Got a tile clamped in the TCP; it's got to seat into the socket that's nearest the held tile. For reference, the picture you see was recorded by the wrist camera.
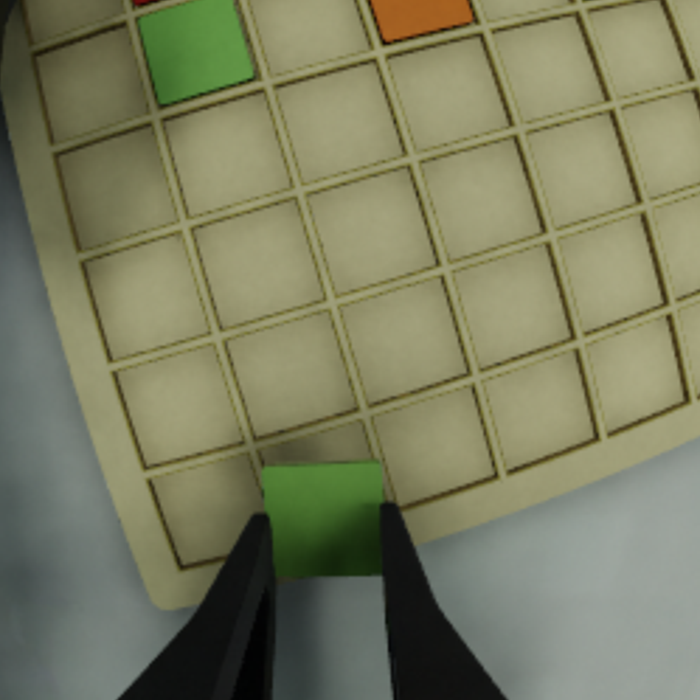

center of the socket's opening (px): [324, 483]
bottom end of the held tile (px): [326, 517]
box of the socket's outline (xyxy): [257, 420, 389, 543]
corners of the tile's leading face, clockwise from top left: [264, 462], [381, 457], [388, 569], [273, 572]
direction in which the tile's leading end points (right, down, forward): [0.14, 0.10, 0.99]
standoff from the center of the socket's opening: 26.9 mm
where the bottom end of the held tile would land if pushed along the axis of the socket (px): [322, 481]
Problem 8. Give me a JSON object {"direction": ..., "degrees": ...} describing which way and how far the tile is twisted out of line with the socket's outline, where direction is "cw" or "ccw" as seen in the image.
{"direction": "cw", "degrees": 12}
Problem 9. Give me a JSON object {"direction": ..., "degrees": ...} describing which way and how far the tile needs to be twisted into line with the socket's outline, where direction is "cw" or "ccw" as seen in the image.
{"direction": "ccw", "degrees": 12}
